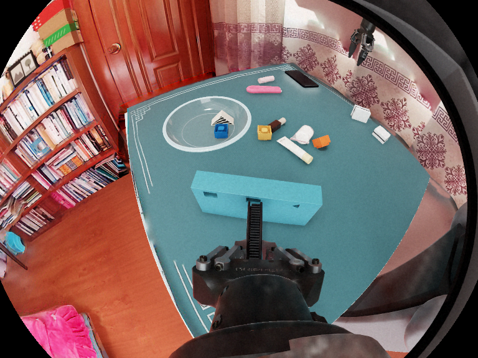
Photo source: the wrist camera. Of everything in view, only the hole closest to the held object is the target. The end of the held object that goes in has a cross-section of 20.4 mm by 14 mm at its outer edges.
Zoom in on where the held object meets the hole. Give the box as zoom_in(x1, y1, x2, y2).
zoom_in(210, 170, 310, 270)
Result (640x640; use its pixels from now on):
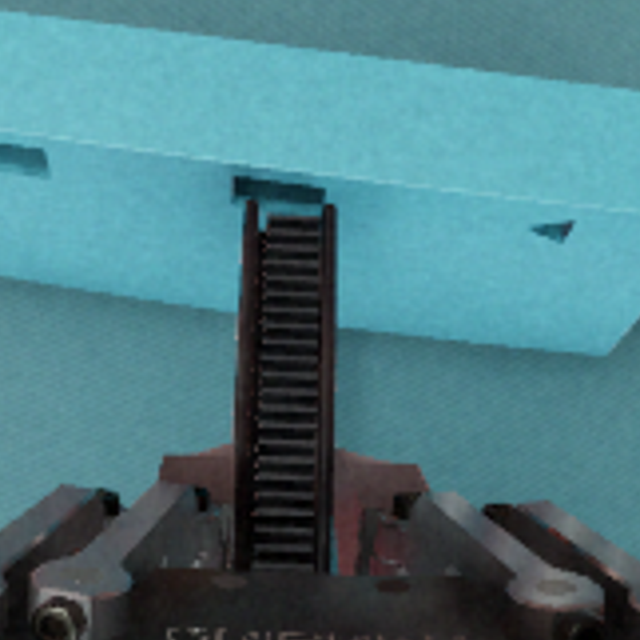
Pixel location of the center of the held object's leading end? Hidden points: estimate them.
(289, 213)
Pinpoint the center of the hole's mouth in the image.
(277, 197)
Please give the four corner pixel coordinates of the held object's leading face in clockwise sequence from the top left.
(245, 197), (337, 201), (330, 229), (242, 224)
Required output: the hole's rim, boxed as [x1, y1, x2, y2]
[231, 175, 327, 217]
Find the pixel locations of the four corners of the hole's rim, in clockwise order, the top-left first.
(231, 175), (327, 187), (321, 217), (231, 205)
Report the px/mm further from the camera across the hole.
2.0
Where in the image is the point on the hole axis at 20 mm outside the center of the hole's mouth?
(266, 278)
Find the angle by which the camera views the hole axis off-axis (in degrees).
62.8 degrees
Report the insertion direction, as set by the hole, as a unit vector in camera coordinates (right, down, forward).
[0.17, -0.82, 0.55]
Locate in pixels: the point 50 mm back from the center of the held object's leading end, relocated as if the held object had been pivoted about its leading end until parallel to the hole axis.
(258, 428)
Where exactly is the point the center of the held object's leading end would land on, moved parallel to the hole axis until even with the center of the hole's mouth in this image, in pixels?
(291, 198)
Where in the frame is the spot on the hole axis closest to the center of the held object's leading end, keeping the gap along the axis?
(275, 212)
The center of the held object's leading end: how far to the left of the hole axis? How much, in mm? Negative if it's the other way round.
-3.0
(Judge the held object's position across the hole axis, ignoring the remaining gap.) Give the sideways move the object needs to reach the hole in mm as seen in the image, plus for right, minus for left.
-3.0 mm
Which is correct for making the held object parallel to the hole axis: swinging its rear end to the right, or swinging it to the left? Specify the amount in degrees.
left, 5.7 degrees
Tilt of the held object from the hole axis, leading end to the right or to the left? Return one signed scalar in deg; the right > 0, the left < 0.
-5.7
